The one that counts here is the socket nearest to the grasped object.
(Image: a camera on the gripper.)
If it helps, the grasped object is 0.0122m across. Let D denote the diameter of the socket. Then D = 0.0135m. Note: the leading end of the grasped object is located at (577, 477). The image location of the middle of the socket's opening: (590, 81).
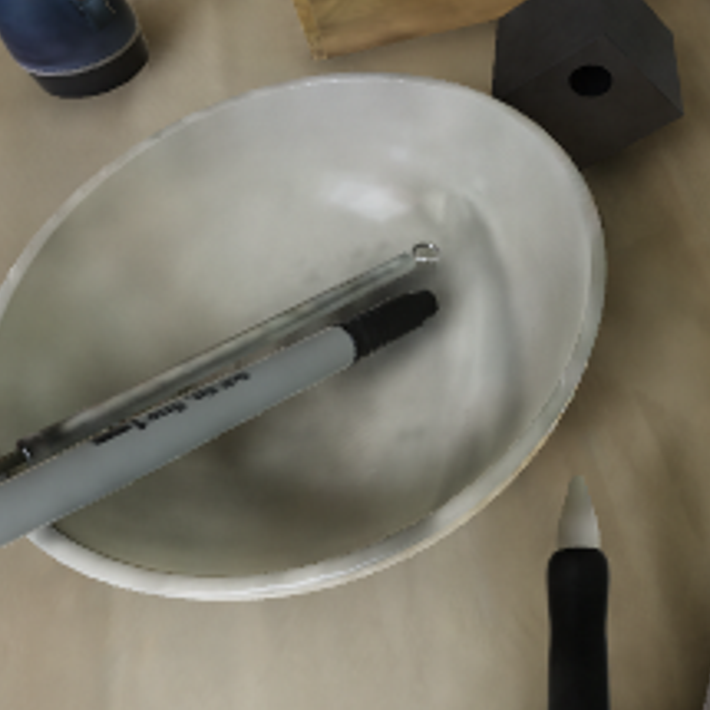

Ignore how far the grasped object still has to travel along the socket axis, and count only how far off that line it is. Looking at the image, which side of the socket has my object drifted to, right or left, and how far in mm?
Left, 6 mm
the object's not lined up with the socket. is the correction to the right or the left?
to the right
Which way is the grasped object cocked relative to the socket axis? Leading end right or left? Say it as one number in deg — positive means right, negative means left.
0.4
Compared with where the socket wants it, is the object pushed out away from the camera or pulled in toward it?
Pulled in
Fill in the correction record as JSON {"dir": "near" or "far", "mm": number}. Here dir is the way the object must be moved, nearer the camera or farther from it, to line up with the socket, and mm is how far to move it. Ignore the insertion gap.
{"dir": "far", "mm": 3}
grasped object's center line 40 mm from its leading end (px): (578, 706)
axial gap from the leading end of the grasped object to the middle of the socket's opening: 125 mm
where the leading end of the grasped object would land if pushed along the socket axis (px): (572, 74)
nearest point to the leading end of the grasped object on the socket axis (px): (604, 481)
